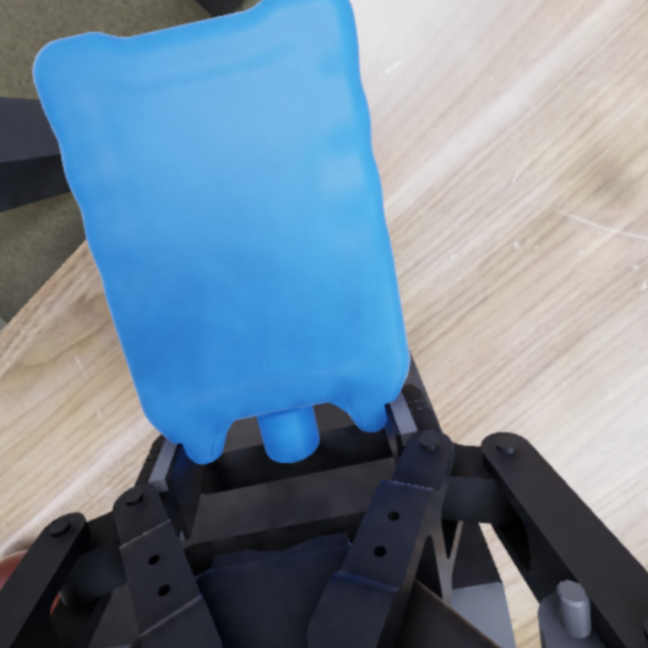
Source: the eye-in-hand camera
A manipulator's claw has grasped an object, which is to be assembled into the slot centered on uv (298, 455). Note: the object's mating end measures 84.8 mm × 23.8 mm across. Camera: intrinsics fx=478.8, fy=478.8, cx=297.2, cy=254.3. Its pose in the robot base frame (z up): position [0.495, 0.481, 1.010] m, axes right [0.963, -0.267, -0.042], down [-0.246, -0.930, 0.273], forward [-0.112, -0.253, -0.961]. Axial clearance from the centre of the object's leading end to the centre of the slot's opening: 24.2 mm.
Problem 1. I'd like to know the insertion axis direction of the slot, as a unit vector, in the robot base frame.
[0.00, -1.00, 0.00]
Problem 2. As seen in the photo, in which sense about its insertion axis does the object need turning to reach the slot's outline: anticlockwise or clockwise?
clockwise
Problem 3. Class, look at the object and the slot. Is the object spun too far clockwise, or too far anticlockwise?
anticlockwise
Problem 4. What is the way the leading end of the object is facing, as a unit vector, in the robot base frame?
[-0.07, -1.00, 0.01]
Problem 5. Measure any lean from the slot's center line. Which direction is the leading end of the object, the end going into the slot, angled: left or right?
left
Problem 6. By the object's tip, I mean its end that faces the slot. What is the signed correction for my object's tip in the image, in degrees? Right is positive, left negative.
4°
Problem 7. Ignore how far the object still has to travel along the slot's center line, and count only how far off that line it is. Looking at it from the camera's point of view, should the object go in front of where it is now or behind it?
behind
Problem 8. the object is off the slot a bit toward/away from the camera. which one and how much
toward, 27 mm
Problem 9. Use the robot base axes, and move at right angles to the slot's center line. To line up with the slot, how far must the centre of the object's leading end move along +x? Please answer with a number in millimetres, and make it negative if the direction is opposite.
-6
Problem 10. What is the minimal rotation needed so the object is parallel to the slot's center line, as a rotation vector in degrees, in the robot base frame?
[1, 0, 4]
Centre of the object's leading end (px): [293, 445]
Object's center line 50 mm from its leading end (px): [261, 314]
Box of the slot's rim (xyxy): [198, 419, 400, 494]
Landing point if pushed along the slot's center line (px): [311, 500]
